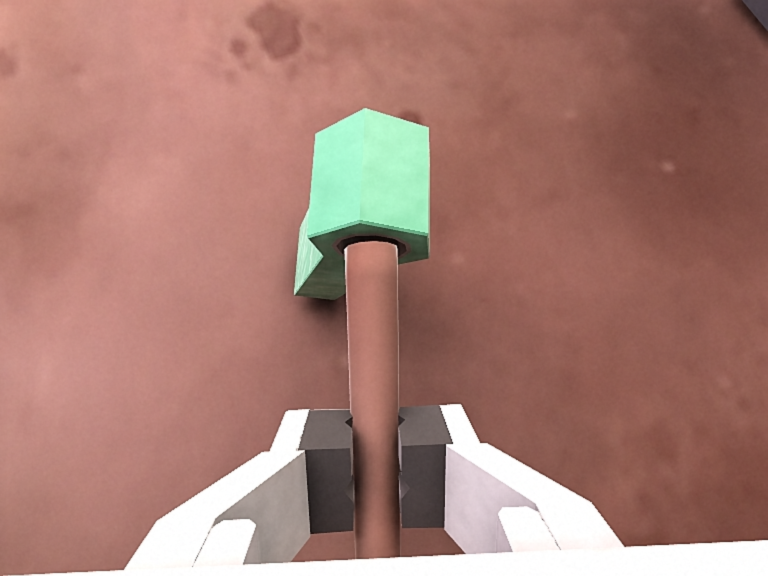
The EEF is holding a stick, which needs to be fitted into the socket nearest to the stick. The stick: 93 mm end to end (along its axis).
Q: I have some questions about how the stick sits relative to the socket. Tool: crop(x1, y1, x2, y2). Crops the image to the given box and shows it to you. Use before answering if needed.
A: crop(220, 140, 590, 510)
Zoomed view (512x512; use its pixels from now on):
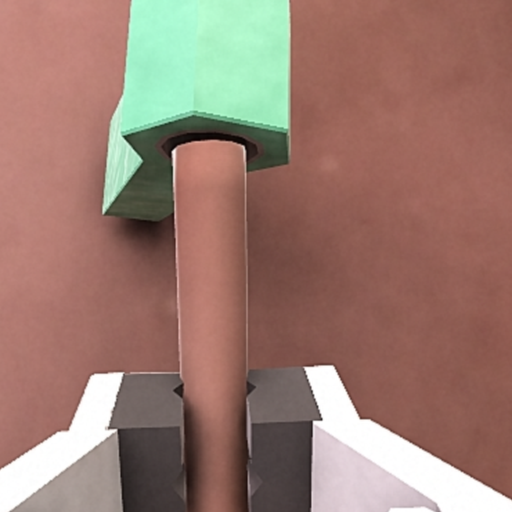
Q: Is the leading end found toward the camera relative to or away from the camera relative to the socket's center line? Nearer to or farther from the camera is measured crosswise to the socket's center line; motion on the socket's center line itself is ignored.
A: toward
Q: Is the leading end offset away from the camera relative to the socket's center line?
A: no
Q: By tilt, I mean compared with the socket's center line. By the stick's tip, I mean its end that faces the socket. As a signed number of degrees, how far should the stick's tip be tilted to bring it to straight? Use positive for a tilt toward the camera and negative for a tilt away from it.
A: -4°
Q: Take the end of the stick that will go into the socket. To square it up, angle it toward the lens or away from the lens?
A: Away from the lens
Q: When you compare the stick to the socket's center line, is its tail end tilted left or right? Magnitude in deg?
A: right, 4°
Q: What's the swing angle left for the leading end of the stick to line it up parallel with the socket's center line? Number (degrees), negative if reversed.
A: -4
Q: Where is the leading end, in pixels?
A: (209, 151)
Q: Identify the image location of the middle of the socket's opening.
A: (210, 150)
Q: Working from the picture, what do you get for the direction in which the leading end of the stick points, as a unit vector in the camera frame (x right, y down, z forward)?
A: [-0.03, -0.98, 0.17]
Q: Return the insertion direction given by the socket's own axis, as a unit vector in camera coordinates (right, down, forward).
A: [0.03, -0.97, 0.24]
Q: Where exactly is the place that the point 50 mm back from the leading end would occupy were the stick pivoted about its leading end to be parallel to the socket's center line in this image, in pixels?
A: (195, 491)
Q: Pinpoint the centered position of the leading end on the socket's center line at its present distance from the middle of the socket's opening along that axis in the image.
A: (209, 165)
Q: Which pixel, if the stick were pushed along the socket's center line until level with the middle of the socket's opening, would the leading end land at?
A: (209, 135)
